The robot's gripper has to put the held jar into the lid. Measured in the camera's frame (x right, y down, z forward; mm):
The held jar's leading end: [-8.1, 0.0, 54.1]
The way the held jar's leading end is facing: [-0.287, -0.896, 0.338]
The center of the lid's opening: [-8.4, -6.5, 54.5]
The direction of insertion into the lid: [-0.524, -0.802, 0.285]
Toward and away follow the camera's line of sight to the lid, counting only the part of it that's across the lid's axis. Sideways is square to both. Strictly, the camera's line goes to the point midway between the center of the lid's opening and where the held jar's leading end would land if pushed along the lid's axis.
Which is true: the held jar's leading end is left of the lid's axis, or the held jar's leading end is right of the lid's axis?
left

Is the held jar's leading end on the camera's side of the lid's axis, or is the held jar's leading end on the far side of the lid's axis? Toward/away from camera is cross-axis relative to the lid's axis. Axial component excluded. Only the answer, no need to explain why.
far side

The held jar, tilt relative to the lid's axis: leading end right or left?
right

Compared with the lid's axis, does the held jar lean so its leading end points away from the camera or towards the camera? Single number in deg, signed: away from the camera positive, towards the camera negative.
2
